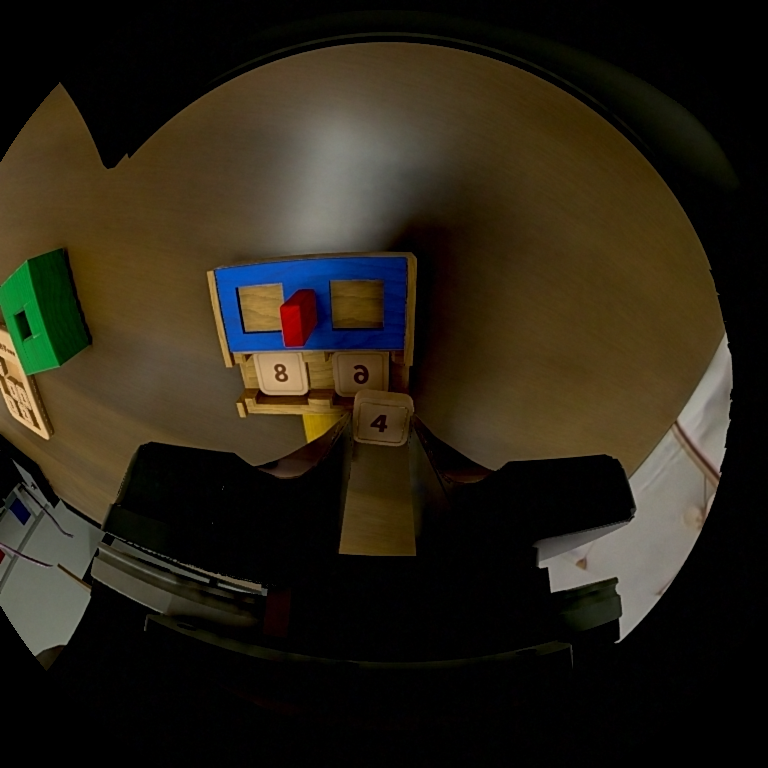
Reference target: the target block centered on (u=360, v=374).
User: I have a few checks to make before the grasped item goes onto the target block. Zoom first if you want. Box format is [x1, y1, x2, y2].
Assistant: [310, 330, 450, 470]
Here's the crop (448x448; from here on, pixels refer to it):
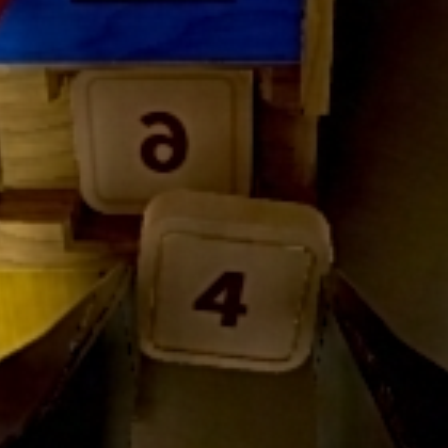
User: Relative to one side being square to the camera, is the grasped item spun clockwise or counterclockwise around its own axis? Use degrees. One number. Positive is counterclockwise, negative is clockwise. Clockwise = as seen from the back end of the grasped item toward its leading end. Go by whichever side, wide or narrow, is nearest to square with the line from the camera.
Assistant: -6
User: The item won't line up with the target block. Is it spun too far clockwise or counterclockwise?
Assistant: It's spun 8° too far clockwise.
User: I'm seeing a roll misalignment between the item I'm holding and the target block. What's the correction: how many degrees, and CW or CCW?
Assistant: 8° CCW
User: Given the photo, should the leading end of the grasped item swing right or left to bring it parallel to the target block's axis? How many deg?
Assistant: 1° left
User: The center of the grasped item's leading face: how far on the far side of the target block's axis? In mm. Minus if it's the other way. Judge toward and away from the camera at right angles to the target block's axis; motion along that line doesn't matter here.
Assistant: 16
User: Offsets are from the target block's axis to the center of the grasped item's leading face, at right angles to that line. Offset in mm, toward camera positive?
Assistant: -16 mm
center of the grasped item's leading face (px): (229, 269)
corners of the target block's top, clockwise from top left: (64, 59), (254, 58), (252, 217), (80, 217)
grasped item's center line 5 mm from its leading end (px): (229, 289)
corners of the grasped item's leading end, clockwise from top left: (147, 183), (334, 205), (302, 346), (134, 327)
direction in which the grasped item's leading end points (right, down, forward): [0.01, -0.52, 0.86]
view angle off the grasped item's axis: 37°
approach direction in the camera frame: [0.00, -0.52, 0.86]
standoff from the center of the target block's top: 10 mm
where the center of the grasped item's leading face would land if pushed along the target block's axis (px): (229, 233)
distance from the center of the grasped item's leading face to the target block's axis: 20 mm
